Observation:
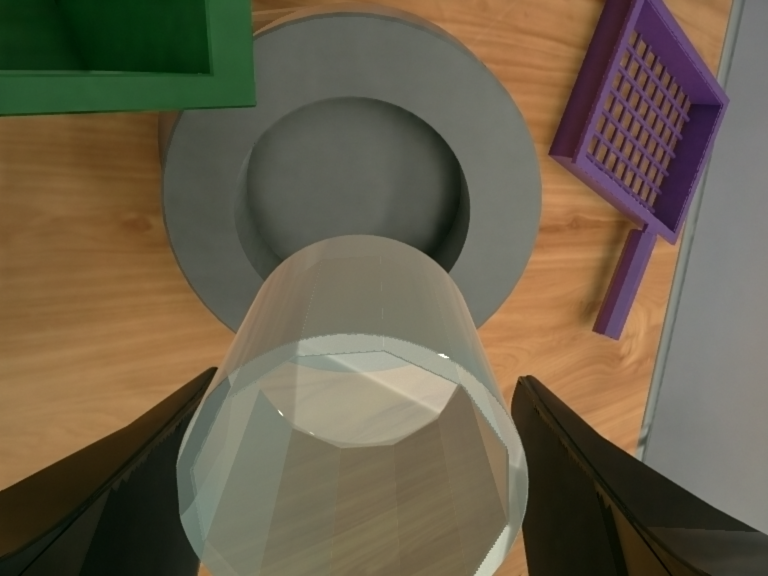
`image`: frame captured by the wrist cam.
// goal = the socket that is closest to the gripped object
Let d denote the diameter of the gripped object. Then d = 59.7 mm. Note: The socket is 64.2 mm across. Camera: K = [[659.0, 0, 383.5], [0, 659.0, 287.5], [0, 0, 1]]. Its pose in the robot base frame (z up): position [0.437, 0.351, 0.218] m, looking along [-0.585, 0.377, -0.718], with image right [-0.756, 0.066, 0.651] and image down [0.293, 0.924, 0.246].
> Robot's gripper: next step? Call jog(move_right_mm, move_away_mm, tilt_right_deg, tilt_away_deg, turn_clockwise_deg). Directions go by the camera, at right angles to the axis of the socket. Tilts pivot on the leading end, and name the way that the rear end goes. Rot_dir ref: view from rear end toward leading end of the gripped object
jog(-3.6, -27.9, 1, 9, 0)
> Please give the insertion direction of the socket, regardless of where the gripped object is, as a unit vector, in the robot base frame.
[-0.64, -0.09, -0.76]
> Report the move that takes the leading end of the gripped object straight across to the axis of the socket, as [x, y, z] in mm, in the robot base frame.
[1.7, -28.0, 1.9]
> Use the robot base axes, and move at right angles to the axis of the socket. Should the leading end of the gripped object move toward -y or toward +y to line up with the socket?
-y
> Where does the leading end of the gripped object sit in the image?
(360, 344)
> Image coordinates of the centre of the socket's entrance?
(352, 216)
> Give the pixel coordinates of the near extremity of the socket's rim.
(357, 96)
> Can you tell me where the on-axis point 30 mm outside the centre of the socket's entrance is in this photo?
(349, 263)
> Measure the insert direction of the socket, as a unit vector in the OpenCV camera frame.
[-0.02, -0.46, 0.89]
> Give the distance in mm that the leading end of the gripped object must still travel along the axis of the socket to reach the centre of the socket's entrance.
20.6 mm
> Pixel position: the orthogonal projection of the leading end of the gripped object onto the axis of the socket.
(350, 247)
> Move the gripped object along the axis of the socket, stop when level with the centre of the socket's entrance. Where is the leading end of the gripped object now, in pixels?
(361, 306)
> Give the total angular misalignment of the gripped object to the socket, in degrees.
9
